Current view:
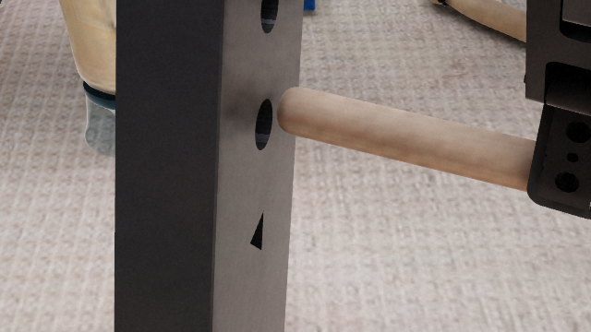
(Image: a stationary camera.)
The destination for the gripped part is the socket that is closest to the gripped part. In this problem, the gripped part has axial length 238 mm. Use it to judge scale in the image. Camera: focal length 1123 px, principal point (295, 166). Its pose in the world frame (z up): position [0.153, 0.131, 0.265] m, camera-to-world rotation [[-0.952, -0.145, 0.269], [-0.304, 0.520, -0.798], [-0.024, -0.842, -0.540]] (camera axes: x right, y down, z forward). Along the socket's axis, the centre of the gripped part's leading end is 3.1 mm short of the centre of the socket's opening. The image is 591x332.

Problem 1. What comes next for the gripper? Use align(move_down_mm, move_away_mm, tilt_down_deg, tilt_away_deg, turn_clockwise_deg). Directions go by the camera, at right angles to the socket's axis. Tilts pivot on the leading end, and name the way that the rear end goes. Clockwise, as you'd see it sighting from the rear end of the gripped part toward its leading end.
align(6.0, -6.2, -5, 5, 0)
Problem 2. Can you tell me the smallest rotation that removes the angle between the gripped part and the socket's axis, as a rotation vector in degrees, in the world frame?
[0, 2, 7]
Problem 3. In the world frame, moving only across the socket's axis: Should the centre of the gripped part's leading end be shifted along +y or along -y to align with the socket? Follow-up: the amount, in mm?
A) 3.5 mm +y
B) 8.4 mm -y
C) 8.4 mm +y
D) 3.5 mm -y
C
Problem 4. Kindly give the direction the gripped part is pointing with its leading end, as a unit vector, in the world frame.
[0.99, -0.12, 0.03]
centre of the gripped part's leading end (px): (282, 107)
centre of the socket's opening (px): (264, 124)
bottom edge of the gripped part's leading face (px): (277, 127)
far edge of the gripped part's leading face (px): (289, 108)
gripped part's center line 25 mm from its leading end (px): (357, 124)
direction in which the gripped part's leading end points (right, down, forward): [-0.91, -0.23, 0.35]
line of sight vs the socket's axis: 73 deg
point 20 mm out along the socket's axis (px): (326, 133)
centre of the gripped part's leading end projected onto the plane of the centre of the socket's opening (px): (272, 106)
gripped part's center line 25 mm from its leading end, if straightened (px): (360, 118)
